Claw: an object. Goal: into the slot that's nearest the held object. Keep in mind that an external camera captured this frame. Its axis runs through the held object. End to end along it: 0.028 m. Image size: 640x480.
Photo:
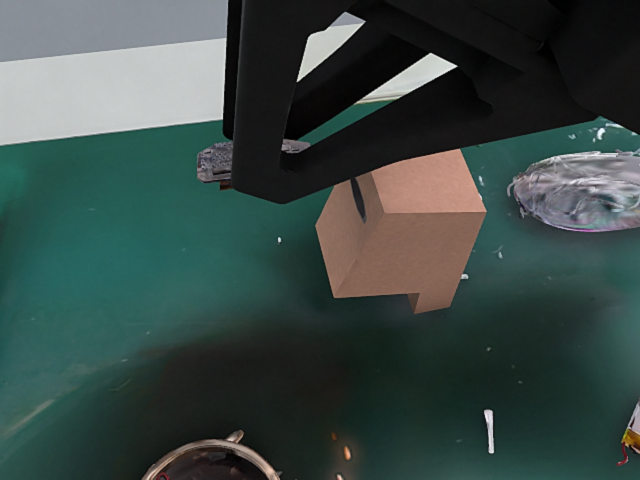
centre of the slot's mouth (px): (357, 194)
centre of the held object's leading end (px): (311, 150)
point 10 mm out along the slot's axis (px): (322, 194)
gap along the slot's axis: 16 mm
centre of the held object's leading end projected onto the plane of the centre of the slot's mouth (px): (370, 151)
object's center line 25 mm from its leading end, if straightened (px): (210, 147)
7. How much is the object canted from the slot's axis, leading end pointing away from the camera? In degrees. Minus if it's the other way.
-9
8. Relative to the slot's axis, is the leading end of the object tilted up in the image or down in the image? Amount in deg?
up, 9°
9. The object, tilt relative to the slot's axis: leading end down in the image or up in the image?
up
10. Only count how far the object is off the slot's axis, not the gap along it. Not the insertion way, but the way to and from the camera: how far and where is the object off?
8 mm too close to the camera
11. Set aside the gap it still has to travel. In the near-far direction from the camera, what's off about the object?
It's too near the camera.
